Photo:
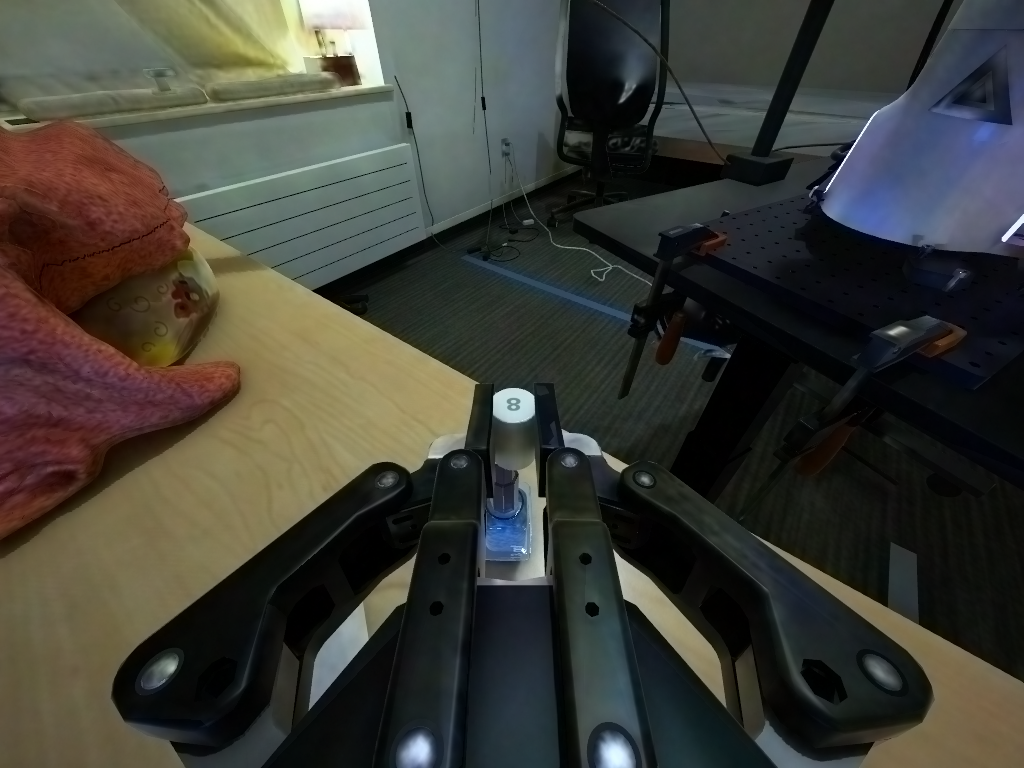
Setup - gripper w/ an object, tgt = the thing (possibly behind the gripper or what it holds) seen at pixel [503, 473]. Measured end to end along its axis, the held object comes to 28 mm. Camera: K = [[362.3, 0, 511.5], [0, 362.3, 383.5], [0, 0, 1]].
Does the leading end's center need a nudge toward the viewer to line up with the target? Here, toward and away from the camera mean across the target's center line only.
No
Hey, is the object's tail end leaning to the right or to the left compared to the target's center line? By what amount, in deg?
0°
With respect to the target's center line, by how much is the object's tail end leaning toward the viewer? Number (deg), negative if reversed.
-1
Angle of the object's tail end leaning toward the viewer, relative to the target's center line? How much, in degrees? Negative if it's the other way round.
-1
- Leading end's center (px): (513,451)
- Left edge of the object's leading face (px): (491,452)
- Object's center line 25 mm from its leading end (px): (513,409)
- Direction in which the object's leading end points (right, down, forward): [0.01, 0.72, 0.69]
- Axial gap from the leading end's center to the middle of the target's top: 20 mm
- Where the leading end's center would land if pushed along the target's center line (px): (514,478)
